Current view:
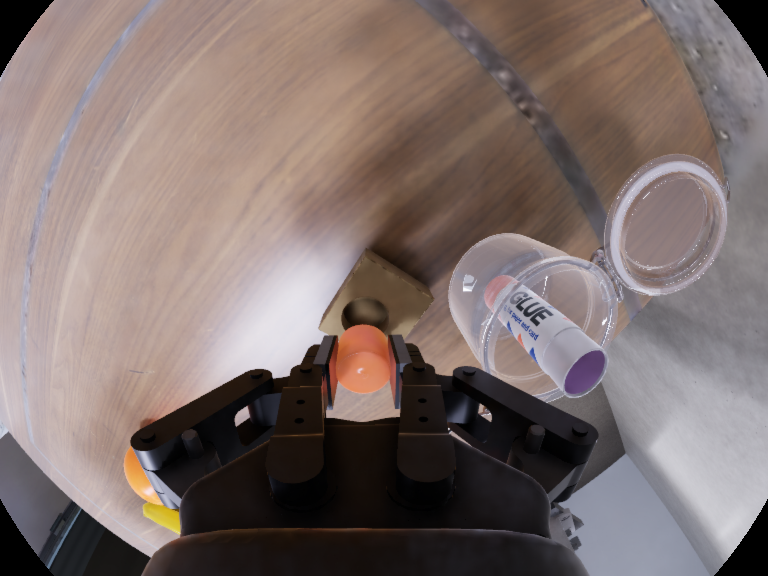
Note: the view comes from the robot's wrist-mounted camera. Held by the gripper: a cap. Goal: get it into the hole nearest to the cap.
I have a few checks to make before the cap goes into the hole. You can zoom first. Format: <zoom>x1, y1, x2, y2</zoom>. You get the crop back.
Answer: <zoom>300, 280, 420, 400</zoom>
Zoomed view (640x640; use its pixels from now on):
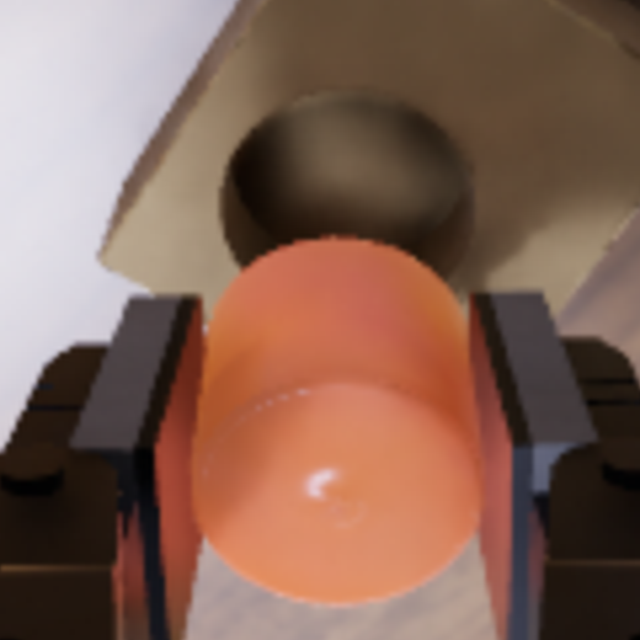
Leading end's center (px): x=338, y=354
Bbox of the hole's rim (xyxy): [219, 90, 475, 322]
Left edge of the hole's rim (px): x=219, y=206
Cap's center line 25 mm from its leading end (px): x=338, y=500
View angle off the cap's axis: 32°
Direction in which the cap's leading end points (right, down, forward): [-0.06, -0.35, 0.93]
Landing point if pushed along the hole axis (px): x=340, y=274
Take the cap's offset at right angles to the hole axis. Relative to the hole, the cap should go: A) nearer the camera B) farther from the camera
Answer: A
